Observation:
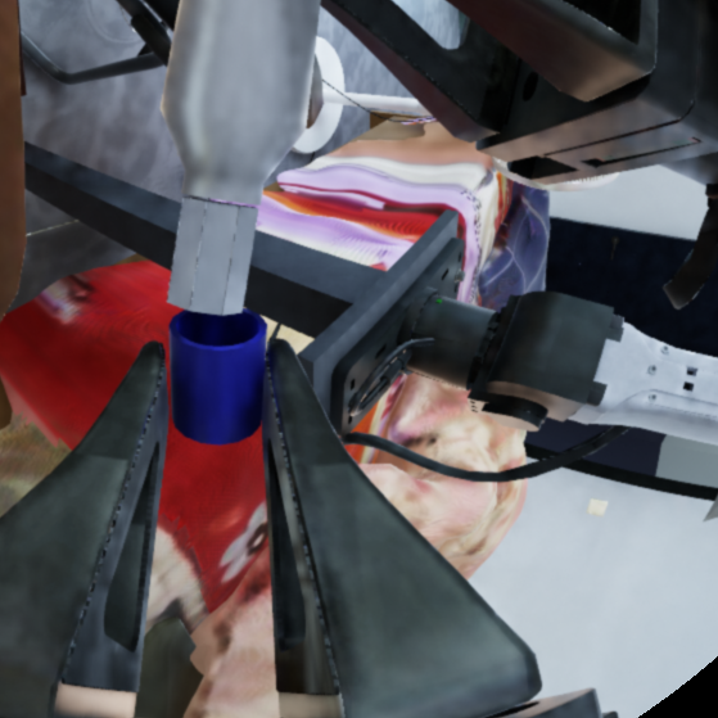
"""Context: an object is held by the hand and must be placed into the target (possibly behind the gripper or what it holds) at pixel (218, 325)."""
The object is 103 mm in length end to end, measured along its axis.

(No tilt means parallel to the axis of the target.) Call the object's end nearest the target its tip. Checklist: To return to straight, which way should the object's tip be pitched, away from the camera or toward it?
The tip should be pitched 13° away from the camera.
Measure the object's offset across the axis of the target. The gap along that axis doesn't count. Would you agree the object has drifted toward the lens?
Yes
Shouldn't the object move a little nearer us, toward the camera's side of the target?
No
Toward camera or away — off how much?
2.8 mm toward the camera.
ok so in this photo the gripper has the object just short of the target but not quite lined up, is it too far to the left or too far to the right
too far to the left
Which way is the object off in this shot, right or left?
It's off to the left.
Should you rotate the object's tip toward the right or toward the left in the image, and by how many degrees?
Toward the right, 8°
